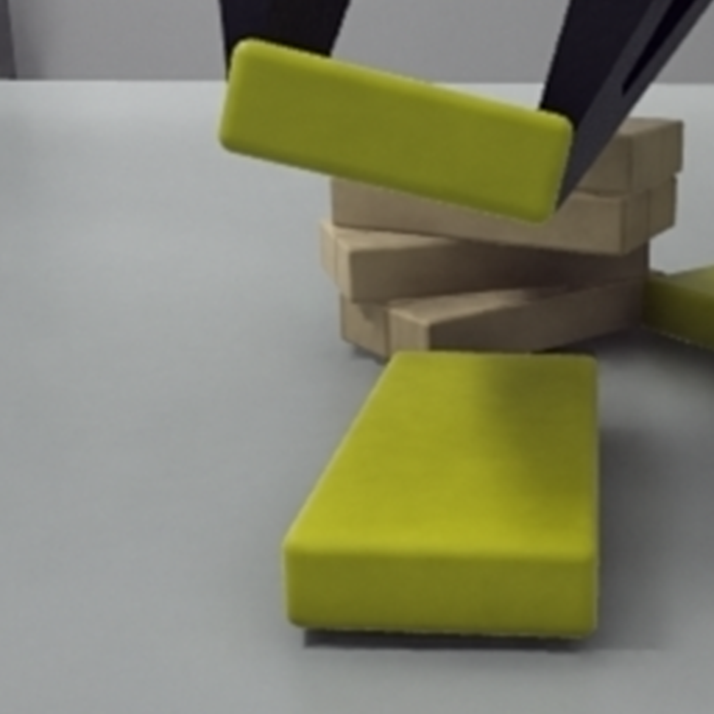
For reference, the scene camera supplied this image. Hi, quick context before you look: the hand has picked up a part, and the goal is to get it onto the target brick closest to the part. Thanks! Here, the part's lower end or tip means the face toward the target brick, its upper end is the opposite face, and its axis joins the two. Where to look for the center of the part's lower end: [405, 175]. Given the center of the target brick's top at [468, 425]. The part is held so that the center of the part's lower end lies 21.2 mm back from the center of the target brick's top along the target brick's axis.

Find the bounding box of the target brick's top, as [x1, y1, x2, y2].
[264, 348, 602, 548]

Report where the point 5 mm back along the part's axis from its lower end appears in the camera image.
[419, 114]

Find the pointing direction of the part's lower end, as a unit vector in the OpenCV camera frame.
[-0.24, 0.96, 0.13]

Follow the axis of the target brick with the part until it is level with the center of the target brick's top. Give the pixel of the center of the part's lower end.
[411, 421]

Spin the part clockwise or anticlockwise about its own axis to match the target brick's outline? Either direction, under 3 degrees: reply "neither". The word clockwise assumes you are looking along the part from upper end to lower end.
Clockwise

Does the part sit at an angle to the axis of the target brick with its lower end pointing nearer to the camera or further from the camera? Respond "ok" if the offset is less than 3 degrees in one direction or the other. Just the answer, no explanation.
Nearer

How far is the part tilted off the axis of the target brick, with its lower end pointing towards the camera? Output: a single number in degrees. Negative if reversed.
5.3

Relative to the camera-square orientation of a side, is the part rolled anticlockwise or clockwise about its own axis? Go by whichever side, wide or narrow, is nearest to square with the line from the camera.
Clockwise

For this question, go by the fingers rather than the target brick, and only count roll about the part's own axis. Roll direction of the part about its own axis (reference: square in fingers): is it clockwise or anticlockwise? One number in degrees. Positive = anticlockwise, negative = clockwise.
12.2

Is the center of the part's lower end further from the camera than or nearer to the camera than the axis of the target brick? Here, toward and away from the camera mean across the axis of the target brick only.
Further

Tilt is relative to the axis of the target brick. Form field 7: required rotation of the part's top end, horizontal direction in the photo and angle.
Left, 13.7°

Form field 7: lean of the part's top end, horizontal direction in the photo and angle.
Right, 13.7°

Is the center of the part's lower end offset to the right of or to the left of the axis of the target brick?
Left

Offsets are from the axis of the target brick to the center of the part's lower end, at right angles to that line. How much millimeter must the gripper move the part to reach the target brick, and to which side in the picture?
4.8 mm to the right
